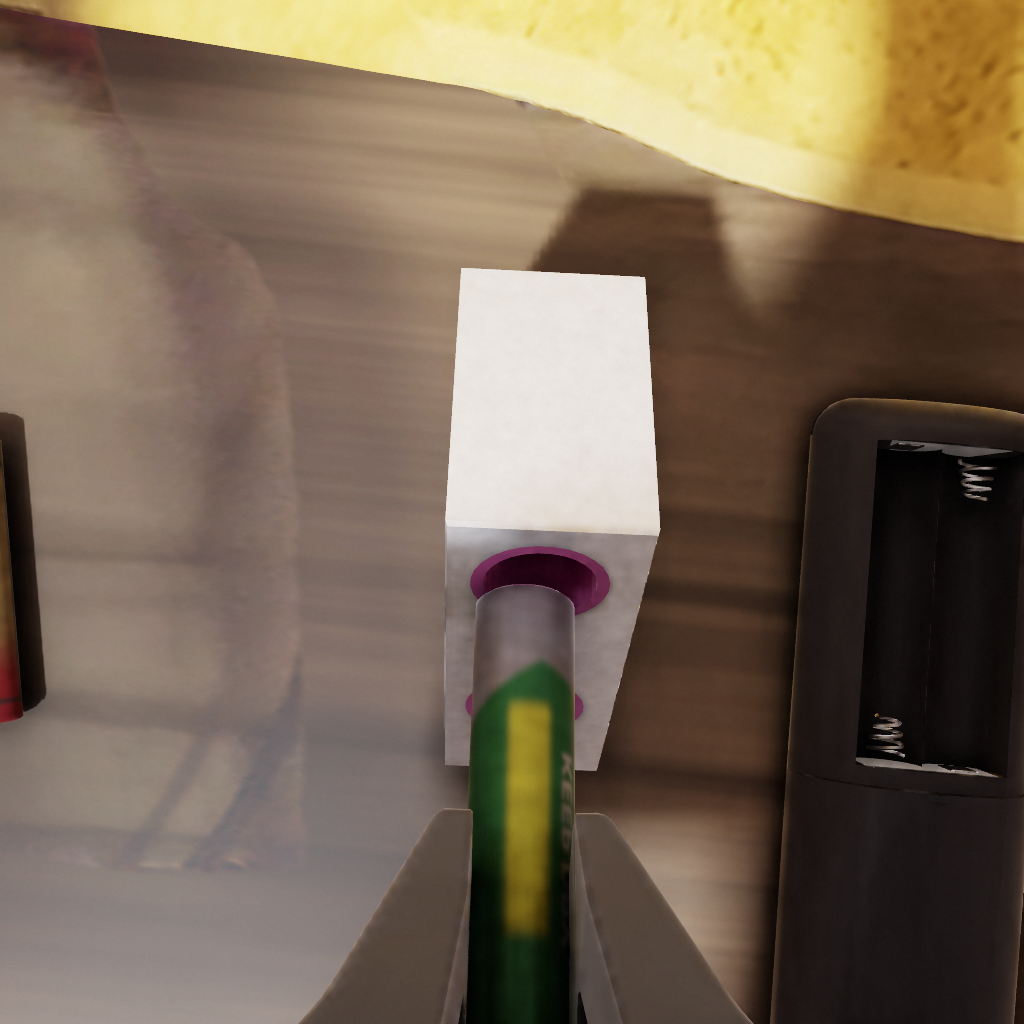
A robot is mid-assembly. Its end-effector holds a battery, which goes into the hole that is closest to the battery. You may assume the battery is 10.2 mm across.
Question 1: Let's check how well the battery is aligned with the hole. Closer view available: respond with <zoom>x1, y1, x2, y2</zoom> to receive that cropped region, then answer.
<zoom>270, 450, 740, 920</zoom>
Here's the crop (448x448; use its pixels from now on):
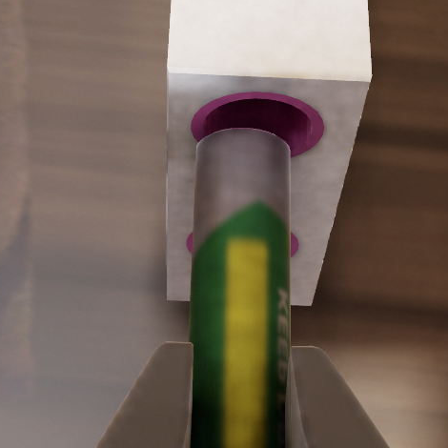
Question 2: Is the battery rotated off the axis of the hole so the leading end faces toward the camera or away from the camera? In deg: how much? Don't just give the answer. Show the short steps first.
If it were straight, the battery would be seen about 59° from end-on
It's seen about 64° from end-on
Its rear end leans 64 - 59 = 5° away from the camera, so its leading end points toward the camera
Answer: Toward, 5 deg
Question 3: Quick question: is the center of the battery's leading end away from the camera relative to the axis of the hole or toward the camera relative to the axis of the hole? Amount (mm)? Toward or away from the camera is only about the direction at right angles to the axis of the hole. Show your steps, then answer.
Leading end at [243, 145], hole at [257, 128]
Gap along the axis ≈ 0.8 mm
Pushed straight in, it lands at [243, 139]
Its miss has a component of 11.0 px away from the camera
Scale that way ≈ 4.8 px/mm
Offset = 11.0 / 4.8 = 2.3 mm
Answer: Away, 2.3 mm
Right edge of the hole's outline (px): [312, 129]
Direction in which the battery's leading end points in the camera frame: [0.02, -0.87, 0.50]
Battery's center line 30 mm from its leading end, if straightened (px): [238, 417]
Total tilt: 5 deg
